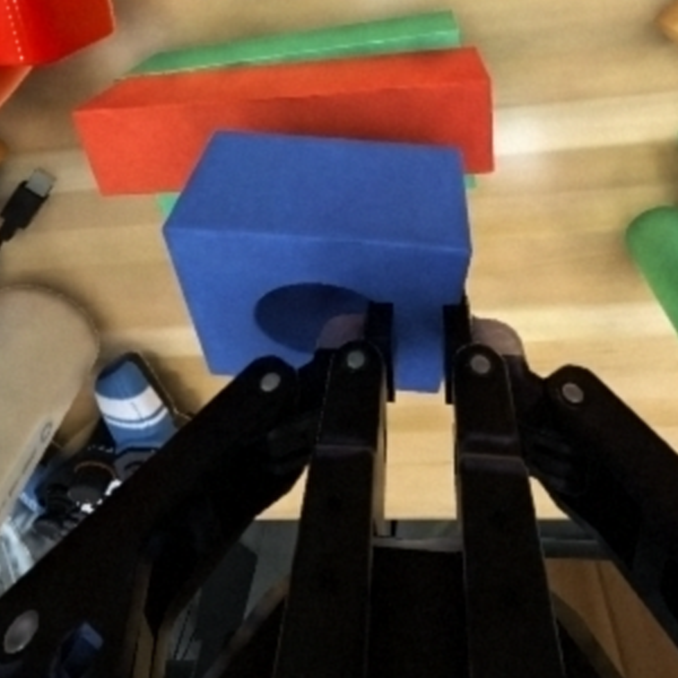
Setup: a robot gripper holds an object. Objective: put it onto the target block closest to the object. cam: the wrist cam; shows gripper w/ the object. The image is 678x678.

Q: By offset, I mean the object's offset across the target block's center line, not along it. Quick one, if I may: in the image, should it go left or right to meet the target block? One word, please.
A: left

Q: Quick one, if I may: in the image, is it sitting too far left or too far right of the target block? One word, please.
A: right

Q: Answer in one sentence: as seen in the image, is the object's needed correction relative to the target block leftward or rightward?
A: Its needed correction is leftward.

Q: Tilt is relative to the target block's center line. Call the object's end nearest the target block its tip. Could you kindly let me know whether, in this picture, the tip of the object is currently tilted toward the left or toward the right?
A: The tip is tilted toward the left.

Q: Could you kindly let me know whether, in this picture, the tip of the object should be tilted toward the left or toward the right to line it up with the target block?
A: The tip should be tilted toward the right.

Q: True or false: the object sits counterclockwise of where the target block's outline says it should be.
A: False.

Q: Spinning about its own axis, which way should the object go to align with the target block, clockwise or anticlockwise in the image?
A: It should go anticlockwise.

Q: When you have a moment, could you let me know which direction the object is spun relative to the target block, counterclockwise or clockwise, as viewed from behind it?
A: Clockwise

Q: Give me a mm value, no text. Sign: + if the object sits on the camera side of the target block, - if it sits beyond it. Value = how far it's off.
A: -12.9

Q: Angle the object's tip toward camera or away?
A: away
